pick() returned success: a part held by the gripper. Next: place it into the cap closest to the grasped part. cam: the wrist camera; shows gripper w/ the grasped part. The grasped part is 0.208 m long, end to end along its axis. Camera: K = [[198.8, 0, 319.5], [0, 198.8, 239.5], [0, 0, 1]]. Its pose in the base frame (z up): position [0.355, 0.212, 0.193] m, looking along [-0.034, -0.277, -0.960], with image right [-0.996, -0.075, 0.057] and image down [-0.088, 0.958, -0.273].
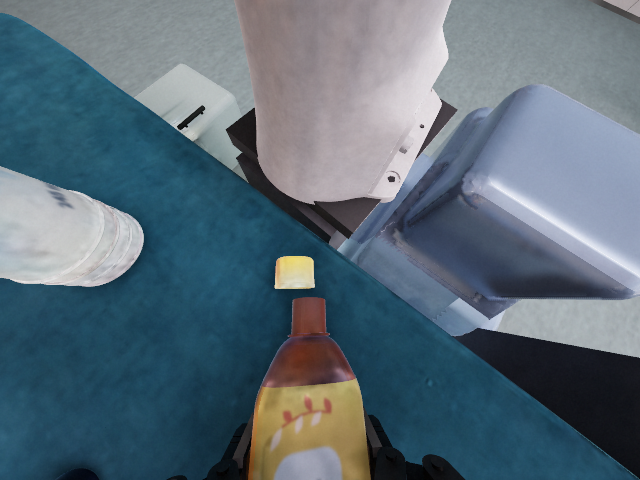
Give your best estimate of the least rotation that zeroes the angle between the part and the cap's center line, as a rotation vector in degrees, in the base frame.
[-11, -1, 0]
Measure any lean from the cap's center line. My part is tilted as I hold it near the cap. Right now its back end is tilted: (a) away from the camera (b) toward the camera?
b
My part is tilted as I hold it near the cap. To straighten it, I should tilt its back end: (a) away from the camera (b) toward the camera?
a
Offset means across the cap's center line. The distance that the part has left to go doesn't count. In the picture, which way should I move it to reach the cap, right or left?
left
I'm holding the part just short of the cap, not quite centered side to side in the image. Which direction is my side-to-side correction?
Leftward.
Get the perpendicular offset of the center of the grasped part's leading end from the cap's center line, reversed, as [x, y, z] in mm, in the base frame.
[10.8, 1.2, -3.1]
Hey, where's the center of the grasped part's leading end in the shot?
(308, 300)
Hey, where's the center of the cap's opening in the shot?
(294, 288)
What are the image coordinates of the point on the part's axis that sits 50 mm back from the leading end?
(310, 378)
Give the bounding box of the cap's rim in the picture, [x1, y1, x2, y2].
[278, 287, 311, 288]
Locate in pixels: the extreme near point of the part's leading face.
(309, 296)
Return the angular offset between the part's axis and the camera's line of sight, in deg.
80 deg
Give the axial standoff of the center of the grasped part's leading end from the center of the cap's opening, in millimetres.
9.4 mm
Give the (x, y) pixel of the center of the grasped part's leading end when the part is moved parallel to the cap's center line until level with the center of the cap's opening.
(308, 287)
